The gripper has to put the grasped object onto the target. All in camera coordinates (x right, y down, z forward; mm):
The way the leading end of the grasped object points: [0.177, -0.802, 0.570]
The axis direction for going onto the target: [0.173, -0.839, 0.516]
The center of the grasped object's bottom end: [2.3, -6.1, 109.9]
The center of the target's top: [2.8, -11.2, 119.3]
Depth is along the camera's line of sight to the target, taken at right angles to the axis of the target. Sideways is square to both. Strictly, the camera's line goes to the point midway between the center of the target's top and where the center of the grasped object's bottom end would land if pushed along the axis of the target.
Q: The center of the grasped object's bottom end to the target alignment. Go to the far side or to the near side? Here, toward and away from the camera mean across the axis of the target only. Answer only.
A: Far side
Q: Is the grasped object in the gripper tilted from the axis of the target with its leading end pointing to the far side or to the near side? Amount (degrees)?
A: Far side, 4°
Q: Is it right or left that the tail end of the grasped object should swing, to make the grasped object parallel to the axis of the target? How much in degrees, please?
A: Right, 1°
